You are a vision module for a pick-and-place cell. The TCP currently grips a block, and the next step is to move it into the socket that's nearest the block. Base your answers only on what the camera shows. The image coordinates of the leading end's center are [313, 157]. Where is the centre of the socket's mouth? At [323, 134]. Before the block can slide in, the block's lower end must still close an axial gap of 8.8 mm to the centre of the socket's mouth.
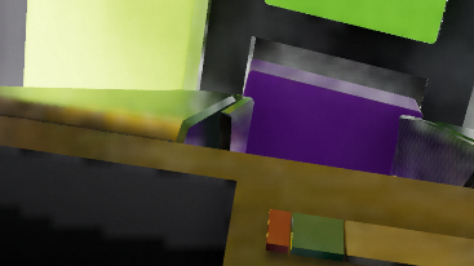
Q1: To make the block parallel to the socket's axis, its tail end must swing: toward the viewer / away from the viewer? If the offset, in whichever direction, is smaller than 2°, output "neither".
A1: Away

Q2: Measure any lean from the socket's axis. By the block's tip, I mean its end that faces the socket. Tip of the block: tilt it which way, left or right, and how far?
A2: 6.3° to the right

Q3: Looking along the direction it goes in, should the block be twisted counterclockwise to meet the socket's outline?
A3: Yes.

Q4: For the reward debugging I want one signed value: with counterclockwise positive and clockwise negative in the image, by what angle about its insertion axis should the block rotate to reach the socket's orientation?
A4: 3.3°

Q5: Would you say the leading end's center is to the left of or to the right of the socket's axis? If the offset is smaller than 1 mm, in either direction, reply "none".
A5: none

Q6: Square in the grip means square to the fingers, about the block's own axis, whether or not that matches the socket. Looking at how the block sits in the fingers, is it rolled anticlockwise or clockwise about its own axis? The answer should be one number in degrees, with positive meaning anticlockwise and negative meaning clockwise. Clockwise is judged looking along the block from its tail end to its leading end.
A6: -5.1

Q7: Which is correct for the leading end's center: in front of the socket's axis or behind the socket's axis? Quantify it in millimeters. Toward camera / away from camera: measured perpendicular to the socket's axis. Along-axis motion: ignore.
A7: 0.4 mm in front
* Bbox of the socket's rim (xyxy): [227, 35, 428, 226]
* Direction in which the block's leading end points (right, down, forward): [-0.03, -0.23, 0.97]
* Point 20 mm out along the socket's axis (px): [300, 196]
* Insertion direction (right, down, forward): [0.18, -0.47, 0.87]
